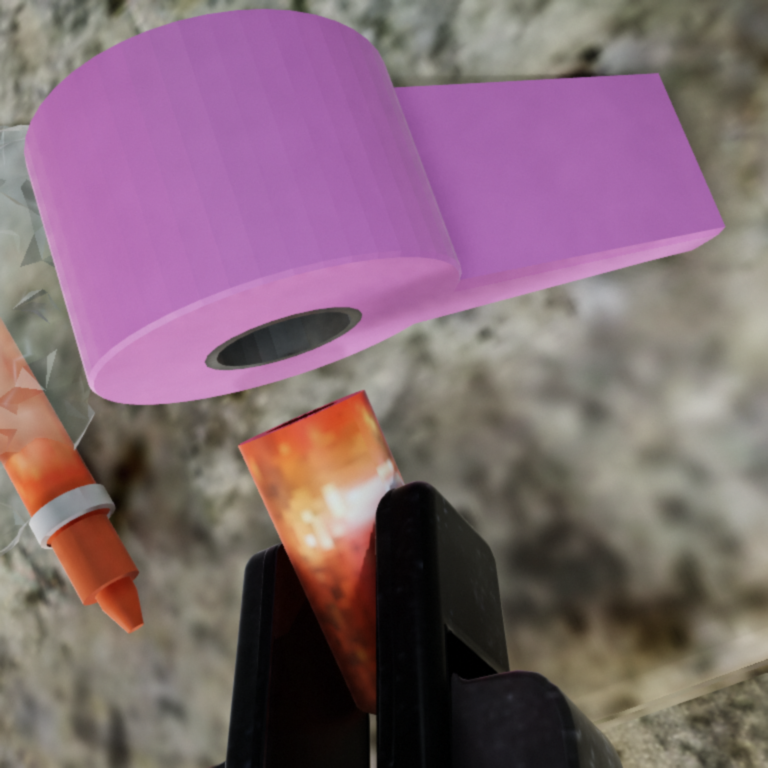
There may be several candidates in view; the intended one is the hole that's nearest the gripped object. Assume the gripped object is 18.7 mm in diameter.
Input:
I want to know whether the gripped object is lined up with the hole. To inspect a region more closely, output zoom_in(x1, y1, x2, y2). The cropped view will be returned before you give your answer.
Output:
zoom_in(90, 250, 540, 700)
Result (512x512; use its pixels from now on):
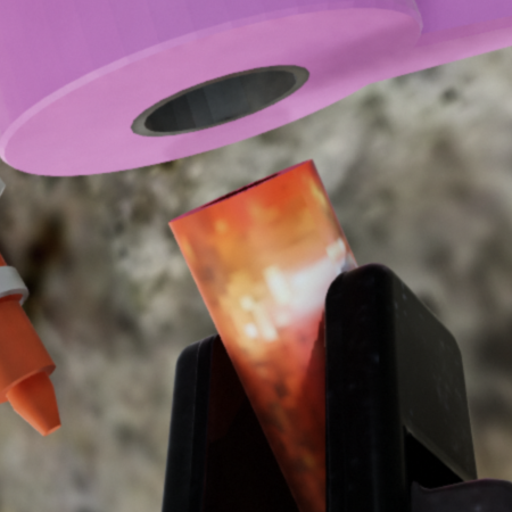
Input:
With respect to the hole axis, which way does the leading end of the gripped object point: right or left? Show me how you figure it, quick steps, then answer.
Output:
Leading end at (240, 190)
20 mm back along its center line: (307, 341)
If it were straight, that would be at (293, 351)
The difference has a component of 16.4 px right
At about 8.47 px/mm, that's 16.4 / 8.47 = 1.9 mm
Its rear end leans asin(1.9 / 20) = 5° that way, so its leading end points left
So: Left
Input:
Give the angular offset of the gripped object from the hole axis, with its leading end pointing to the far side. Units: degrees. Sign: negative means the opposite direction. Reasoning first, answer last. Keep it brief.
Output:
If it were straight, the gripped object would be seen about 82° from end-on
It's seen about 92° from end-on
Its rear end leans 92 - 82 = 10° to the far side, so its leading end points to the near side
So: -10
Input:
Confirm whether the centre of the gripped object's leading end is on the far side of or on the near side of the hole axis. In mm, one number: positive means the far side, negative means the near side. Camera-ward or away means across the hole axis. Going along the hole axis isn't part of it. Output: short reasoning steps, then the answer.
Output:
Leading end at (240, 190), hole at (222, 102)
Gap along the axis ≈ 11.4 mm
Pushed straight in, it lands at (212, 102)
Its miss has a component of 3.2 px to the near side
Scale that way ≈ 2.02 px/mm
Offset = 3.2 / 2.02 = 1.6 mm
So: -1.6
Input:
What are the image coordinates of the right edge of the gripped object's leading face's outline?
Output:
(312, 158)
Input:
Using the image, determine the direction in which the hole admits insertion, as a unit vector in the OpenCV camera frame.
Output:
[-0.33, -0.93, 0.15]
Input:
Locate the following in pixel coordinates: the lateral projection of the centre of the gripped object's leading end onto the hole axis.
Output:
(250, 189)
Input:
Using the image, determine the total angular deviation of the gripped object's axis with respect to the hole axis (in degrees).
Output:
12
